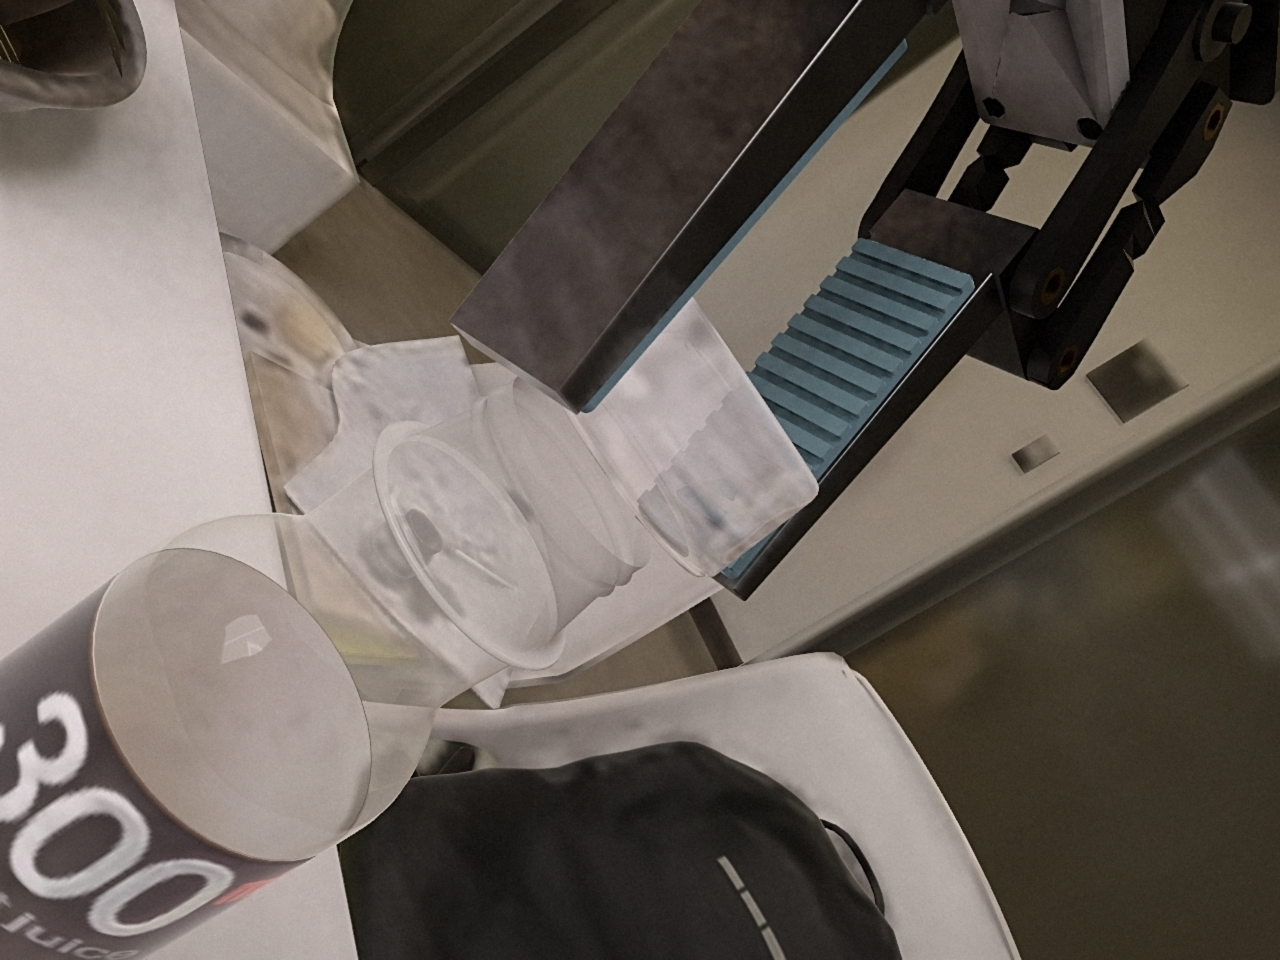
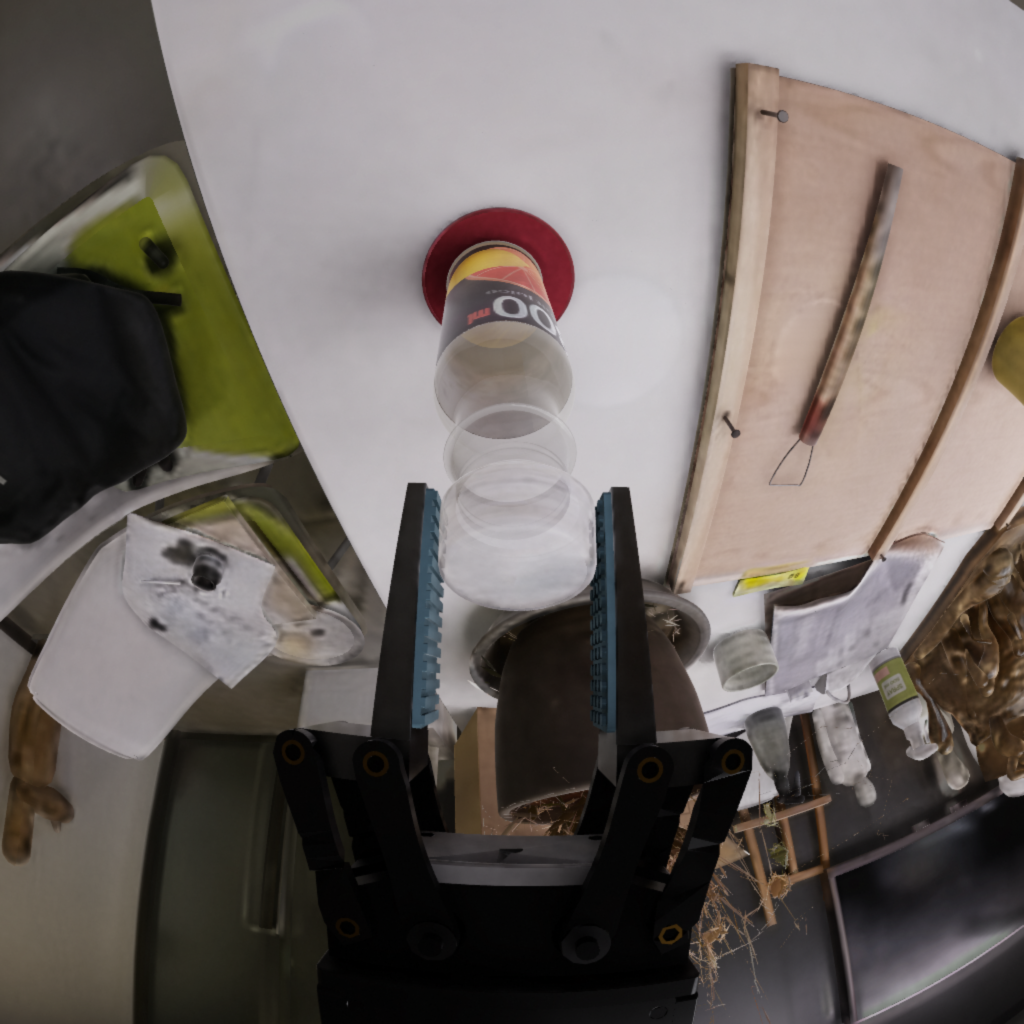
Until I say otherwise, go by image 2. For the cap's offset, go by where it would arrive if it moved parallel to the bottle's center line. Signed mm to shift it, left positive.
0.7 mm
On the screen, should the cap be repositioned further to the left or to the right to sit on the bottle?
It should be repositioned further to the left.
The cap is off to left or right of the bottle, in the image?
Right
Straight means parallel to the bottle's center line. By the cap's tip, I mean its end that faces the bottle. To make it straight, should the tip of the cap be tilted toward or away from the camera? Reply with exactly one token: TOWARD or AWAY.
AWAY
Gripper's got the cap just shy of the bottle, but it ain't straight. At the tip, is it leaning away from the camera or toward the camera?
Toward
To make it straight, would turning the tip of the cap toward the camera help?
No
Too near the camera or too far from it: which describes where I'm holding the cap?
Too near the camera.
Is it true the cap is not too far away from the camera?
Yes
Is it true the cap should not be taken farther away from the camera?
No
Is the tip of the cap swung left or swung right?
It's swung right.
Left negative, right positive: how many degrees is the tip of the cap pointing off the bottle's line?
4°
